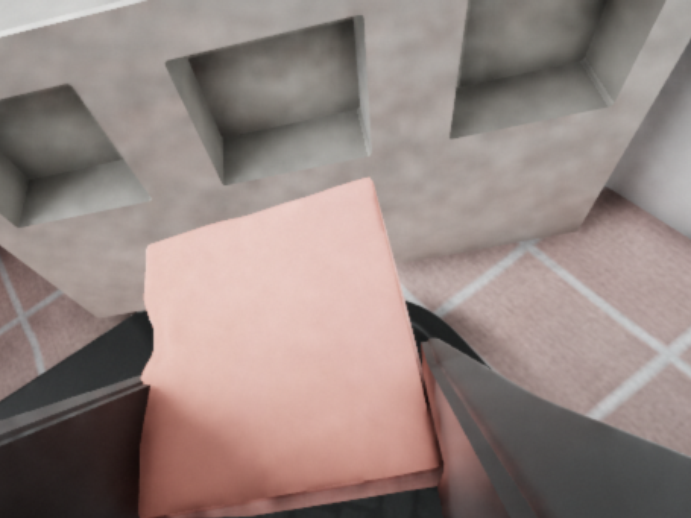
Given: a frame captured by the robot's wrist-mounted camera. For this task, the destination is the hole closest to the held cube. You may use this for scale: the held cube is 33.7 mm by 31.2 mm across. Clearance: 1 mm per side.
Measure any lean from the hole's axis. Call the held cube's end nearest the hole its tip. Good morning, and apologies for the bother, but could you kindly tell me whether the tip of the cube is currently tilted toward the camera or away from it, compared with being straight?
Toward

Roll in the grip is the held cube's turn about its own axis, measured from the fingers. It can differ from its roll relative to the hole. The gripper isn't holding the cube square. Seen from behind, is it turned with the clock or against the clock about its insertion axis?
It's turned against the clock.

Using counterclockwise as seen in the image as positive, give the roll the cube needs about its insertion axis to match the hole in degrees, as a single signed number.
-8

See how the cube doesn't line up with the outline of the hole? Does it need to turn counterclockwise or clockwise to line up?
clockwise

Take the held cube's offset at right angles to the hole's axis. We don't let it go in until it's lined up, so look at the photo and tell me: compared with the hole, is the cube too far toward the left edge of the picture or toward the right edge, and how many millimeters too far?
Toward the left edge, 1.9 mm

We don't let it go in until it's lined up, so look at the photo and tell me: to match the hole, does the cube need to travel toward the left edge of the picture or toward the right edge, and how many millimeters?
Toward the right edge, 1.9 mm
